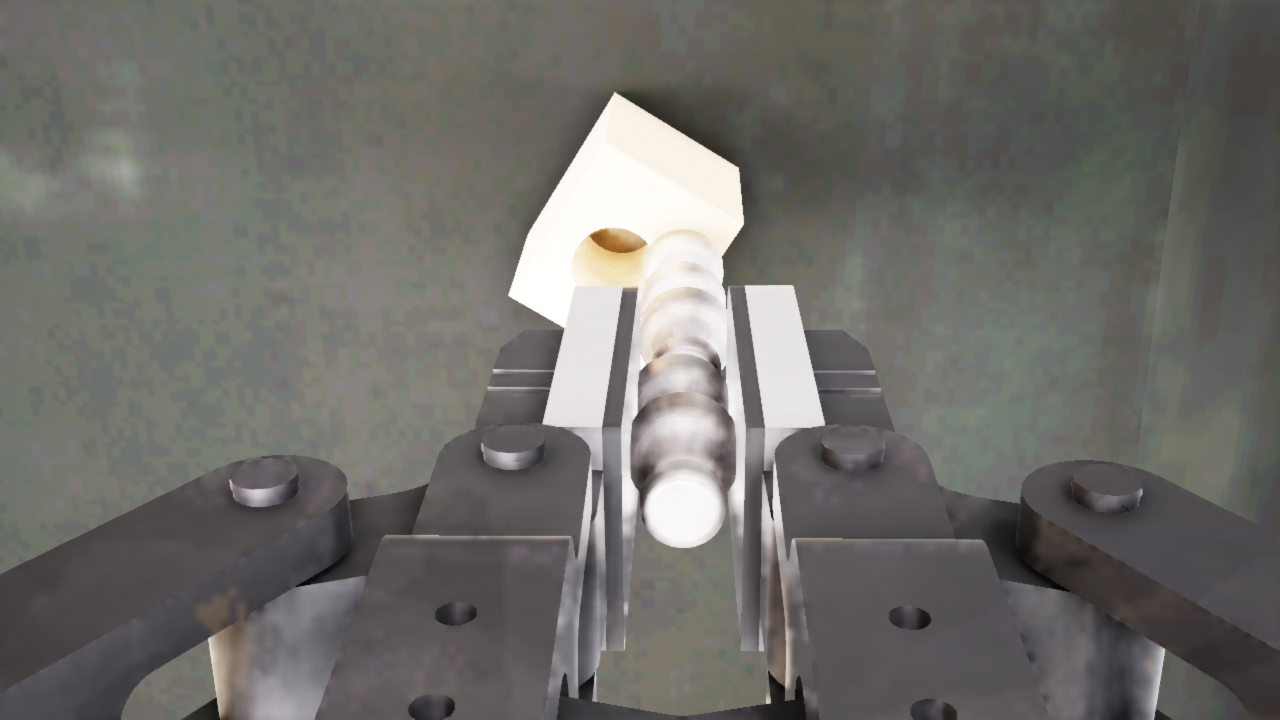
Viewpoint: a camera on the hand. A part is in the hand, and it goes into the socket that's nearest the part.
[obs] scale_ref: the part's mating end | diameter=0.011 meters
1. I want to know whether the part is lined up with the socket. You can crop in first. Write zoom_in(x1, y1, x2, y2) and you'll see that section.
zoom_in(530, 120, 850, 440)
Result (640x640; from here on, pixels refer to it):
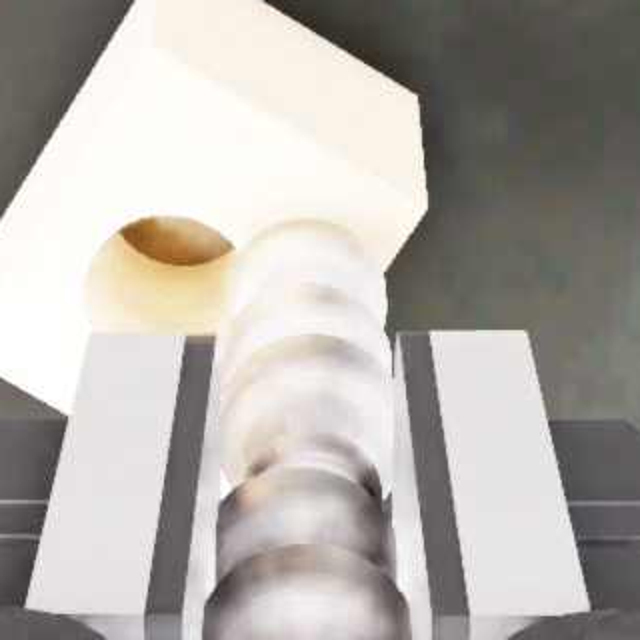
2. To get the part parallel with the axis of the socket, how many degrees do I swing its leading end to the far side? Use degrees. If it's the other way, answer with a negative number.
-4
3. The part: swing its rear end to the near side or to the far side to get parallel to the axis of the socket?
far side
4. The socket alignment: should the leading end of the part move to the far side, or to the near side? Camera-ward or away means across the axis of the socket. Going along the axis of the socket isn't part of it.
far side
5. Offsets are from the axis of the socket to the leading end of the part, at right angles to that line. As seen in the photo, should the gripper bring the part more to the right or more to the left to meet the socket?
It should bring it more to the left.
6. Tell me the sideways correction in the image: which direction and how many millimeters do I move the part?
Left, 9.5 mm
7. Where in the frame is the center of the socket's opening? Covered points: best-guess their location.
(168, 296)
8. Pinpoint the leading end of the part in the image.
(306, 293)
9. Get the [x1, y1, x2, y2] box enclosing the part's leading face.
[226, 215, 386, 369]
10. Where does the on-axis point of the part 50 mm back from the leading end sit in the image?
(304, 552)
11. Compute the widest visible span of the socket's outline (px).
170 px
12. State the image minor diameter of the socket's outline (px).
160 px
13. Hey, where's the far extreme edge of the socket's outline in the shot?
(162, 375)
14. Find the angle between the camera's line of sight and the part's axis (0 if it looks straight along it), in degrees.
16 degrees
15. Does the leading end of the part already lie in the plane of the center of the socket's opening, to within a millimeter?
yes
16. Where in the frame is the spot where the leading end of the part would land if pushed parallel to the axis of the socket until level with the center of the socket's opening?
(306, 290)
